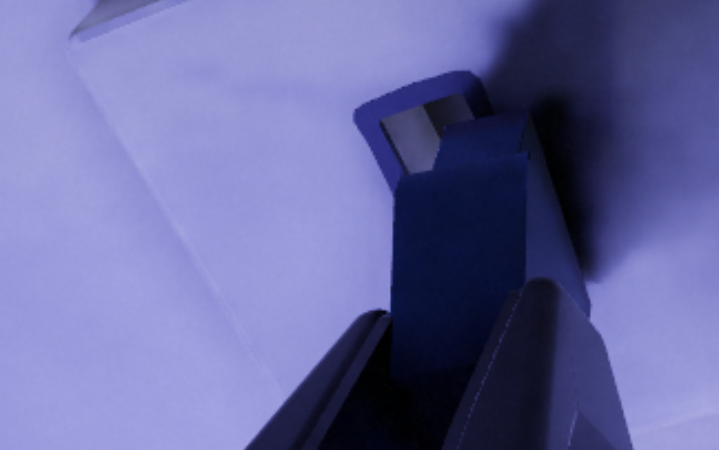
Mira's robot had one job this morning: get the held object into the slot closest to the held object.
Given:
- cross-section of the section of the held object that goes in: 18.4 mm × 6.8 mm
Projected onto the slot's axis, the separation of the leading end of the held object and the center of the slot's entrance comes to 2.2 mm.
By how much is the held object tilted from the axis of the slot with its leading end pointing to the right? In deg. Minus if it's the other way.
-1

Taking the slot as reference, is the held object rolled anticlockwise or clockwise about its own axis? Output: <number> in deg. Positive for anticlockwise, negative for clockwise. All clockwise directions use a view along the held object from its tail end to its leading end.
-8

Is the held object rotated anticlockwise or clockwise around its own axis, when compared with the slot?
Clockwise

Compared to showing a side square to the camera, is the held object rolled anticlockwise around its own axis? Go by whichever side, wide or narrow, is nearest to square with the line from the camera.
Yes

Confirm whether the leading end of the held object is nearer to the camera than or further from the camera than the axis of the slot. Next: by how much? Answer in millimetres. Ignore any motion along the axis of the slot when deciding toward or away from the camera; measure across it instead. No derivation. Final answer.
Nearer, 1.7 mm

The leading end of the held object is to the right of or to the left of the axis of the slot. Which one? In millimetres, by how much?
Right, 4.0 mm
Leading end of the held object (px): (520, 218)
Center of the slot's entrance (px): (470, 207)
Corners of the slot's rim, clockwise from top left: (374, 119), (461, 89), (561, 290), (478, 315)
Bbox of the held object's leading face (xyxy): [444, 107, 592, 319]
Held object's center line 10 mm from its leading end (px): (504, 290)
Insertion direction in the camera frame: [0.11, -0.52, 0.85]
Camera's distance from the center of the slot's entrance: 12.9 cm
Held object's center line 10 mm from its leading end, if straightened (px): (503, 287)
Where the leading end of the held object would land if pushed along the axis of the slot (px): (524, 203)
